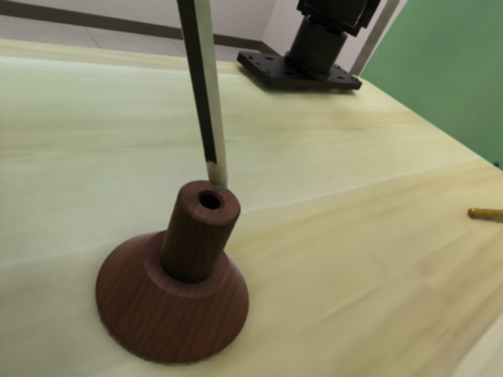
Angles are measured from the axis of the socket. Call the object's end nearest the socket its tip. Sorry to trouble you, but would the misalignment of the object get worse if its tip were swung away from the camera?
Yes
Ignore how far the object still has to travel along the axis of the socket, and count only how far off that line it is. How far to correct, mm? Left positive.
1.4 mm
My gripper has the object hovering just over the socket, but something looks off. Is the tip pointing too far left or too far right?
Too far right.
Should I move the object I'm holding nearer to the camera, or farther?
I should move it nearer.
